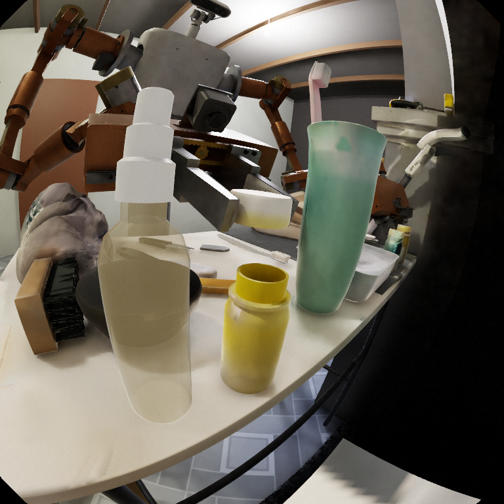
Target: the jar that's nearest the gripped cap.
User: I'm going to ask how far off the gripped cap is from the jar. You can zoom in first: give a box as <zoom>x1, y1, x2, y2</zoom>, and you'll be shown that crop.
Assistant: <zoom>200, 170, 330, 300</zoom>
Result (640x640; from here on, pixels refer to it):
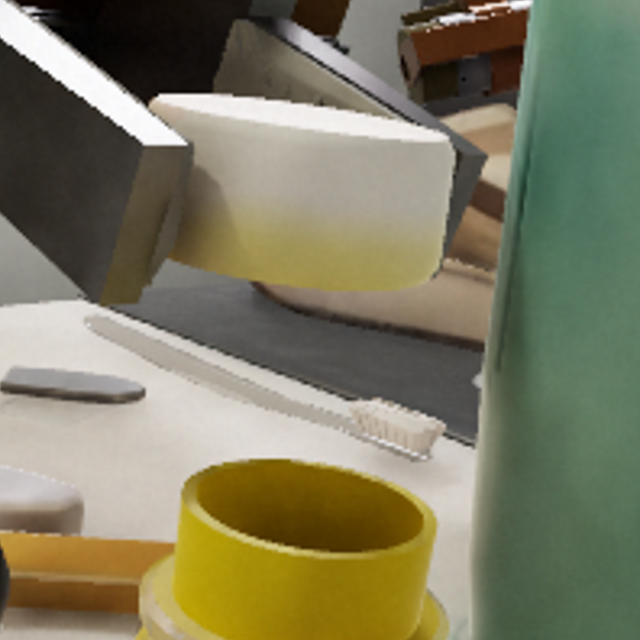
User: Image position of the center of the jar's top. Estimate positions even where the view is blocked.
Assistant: (310, 504)
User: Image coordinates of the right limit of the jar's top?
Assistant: (438, 520)
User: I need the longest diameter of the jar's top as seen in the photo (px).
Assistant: 258
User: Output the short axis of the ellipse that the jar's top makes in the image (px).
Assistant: 95
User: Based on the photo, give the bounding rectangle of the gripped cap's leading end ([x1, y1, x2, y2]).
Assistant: [127, 218, 436, 293]
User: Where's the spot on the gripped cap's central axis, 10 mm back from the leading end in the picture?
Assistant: (296, 153)
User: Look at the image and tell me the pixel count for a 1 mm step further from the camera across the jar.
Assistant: 3.6
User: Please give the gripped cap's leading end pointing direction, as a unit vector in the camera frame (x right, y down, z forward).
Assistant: [-0.13, 0.94, 0.33]
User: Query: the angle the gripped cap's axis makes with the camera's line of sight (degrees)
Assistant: 79
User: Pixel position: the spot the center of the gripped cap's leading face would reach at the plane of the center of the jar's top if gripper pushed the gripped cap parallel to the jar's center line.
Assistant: (255, 471)
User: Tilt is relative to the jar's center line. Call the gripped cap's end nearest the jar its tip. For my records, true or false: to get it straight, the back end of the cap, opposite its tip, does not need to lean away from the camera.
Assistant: False
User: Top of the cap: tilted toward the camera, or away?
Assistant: Toward
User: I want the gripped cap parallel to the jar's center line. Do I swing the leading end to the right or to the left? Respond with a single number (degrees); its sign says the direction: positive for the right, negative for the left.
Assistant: 1
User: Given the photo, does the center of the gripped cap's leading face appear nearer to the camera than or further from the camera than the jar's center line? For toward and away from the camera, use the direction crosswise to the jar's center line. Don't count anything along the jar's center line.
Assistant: further
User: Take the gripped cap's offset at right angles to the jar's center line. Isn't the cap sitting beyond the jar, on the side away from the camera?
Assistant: Yes
